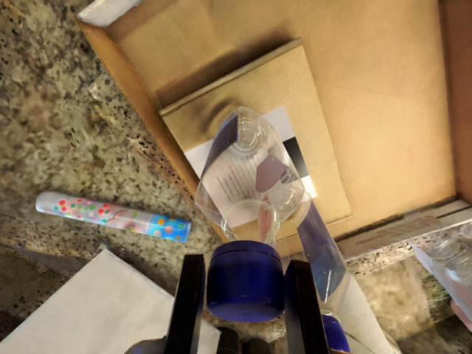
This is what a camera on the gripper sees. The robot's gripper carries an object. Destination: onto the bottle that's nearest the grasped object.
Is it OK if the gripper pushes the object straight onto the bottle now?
Not yet. Tilt the object's rear end 17° to the near side, pivoting on its leading end. Shift the object 3.0 mm right and 3.5 mm to the far side. Then slide it straight on.
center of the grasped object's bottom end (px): (245,257)
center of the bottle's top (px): (251,250)
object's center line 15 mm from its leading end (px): (245,293)
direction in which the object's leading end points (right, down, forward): [0.03, -0.70, 0.71]
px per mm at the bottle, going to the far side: 1.6
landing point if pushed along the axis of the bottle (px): (245,244)
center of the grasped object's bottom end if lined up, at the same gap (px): (252,262)
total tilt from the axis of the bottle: 18°
